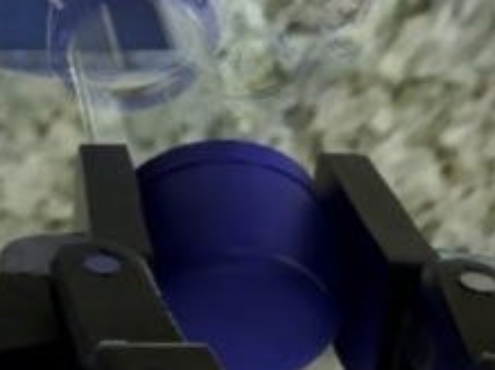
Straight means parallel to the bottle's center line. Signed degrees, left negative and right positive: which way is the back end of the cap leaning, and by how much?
-7°

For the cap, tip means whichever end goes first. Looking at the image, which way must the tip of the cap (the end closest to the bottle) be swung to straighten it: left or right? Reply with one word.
left

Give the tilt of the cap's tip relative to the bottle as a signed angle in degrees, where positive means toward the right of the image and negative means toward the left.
+7°

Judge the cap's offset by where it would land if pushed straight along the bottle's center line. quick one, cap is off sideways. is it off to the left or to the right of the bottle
to the right

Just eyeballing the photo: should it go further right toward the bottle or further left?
It should go further left.
